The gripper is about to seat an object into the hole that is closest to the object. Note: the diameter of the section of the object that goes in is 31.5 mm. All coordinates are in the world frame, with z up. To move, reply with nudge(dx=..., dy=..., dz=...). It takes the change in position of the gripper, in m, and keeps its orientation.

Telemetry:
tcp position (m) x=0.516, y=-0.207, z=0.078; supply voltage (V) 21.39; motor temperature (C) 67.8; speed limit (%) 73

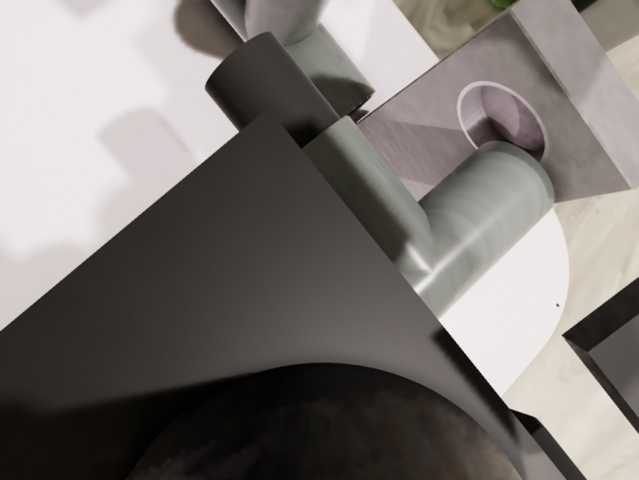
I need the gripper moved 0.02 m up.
nudge(dx=0.000, dy=0.000, dz=0.020)
